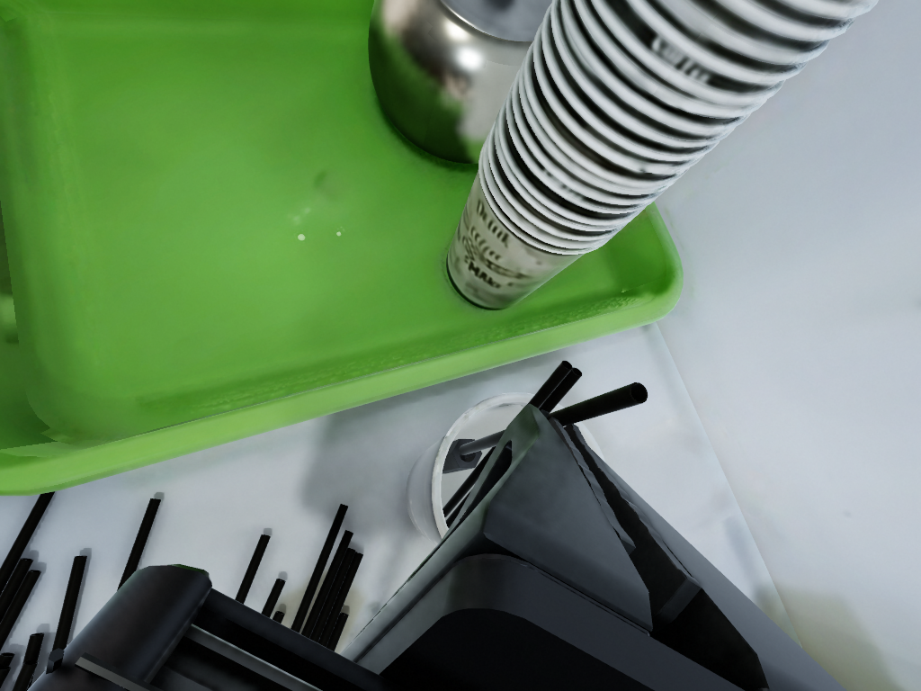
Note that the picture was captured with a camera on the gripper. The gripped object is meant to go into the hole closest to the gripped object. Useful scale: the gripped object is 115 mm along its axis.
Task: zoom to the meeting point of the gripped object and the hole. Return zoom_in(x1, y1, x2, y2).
zoom_in(420, 400, 520, 500)
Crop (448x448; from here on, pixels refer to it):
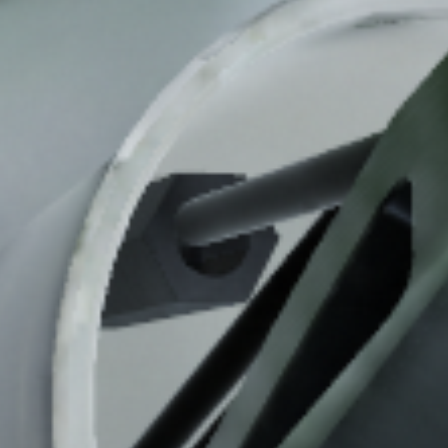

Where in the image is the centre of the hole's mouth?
(212, 236)

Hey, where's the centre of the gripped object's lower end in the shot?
(196, 222)

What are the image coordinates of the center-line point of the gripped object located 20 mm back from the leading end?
(265, 200)

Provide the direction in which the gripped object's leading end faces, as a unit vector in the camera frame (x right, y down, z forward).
[-0.29, 0.30, 0.91]

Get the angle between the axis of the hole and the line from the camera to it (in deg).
19

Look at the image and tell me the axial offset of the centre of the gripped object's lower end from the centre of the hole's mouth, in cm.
0.21

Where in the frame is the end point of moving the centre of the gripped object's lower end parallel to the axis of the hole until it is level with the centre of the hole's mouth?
(189, 225)

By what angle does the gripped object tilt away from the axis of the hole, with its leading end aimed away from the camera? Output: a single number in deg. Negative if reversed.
0

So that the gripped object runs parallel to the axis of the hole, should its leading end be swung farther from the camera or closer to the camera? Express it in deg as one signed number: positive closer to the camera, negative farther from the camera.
0

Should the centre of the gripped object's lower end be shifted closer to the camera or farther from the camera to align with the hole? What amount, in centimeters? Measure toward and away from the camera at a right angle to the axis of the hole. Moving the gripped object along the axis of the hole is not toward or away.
0.19 cm farther

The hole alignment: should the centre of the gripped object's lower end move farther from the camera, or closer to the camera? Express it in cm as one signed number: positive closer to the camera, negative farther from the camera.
-0.19

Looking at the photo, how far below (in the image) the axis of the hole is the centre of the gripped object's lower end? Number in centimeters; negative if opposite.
-0.17

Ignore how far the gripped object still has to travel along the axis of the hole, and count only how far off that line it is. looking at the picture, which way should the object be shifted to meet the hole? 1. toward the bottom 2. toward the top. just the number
1

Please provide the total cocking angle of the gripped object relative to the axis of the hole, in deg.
0
